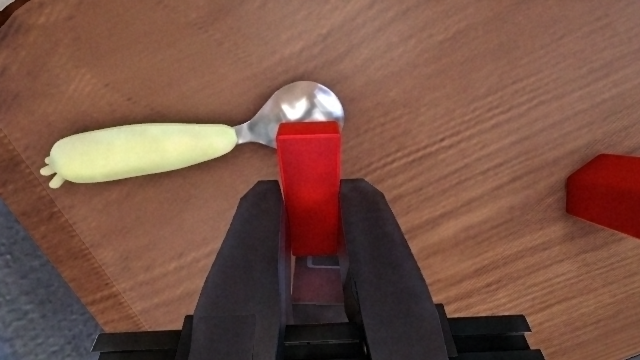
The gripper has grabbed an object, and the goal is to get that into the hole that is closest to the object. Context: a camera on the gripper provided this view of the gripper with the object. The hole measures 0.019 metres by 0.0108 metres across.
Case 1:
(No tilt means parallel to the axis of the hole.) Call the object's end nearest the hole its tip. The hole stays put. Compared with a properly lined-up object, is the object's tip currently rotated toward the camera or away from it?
The tip is rotated 8° away from the camera.
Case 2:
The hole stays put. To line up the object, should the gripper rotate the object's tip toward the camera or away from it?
Rotate the tip 8° toward the camera.
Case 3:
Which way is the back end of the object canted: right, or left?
It's canted left.
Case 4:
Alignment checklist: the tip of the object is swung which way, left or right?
right
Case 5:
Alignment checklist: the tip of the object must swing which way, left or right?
left
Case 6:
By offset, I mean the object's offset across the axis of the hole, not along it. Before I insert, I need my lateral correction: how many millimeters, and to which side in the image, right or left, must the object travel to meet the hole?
8 mm, right
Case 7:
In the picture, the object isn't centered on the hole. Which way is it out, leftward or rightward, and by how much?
Leftward, 8 mm
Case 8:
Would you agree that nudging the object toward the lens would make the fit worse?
Yes
